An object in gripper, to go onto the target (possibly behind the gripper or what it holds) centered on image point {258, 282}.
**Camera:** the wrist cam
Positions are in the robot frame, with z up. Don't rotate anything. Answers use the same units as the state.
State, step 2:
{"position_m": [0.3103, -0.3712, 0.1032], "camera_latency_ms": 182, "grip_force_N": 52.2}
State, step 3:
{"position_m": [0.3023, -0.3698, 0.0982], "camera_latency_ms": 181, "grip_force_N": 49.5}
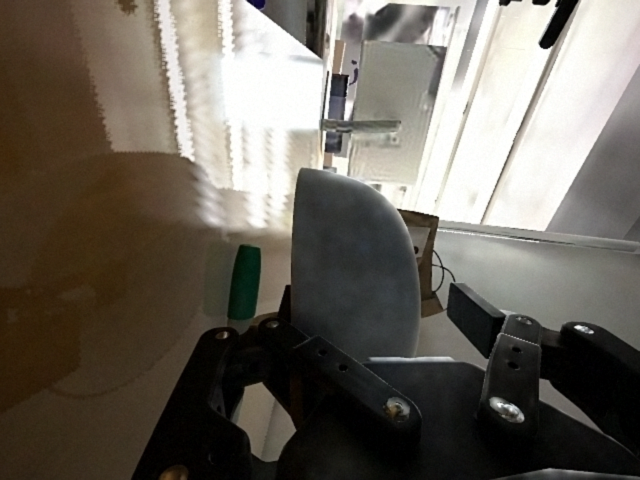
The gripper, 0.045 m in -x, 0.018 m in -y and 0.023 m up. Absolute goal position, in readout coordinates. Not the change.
[0.2573, -0.3878, 0.1212]
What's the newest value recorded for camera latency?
181 ms
